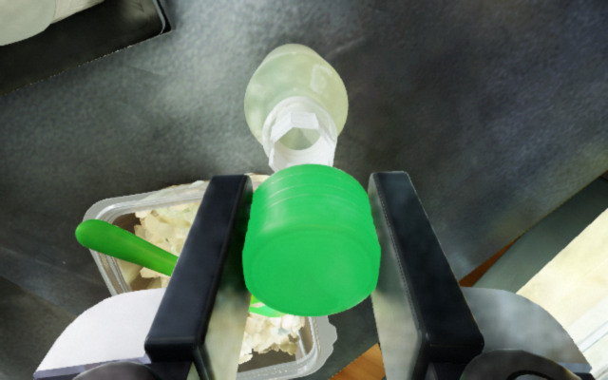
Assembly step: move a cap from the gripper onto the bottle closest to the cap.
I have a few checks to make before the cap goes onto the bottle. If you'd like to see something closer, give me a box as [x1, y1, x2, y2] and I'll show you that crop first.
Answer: [170, 80, 410, 320]
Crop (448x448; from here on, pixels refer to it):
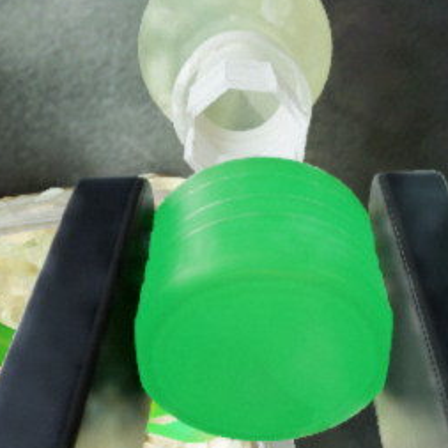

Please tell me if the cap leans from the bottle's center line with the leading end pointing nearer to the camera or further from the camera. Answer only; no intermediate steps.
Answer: nearer

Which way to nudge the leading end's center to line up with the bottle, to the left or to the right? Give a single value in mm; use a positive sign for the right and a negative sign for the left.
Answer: -0.3

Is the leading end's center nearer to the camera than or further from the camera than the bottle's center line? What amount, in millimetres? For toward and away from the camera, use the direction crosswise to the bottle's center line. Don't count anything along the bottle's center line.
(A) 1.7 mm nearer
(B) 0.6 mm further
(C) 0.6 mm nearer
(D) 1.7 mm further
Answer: D

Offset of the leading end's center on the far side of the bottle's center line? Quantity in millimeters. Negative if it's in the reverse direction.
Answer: 1.7

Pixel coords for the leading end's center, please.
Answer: (259, 245)

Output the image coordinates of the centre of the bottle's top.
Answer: (245, 140)

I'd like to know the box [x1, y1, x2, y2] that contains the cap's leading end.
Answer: [150, 149, 369, 324]

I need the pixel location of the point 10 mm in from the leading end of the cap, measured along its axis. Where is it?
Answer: (262, 305)

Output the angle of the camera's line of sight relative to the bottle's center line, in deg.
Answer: 19

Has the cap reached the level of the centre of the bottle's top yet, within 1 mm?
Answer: no

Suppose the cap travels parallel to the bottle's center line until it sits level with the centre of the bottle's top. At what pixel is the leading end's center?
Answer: (248, 150)

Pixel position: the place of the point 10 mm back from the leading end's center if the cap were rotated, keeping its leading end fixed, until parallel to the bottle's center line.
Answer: (265, 292)
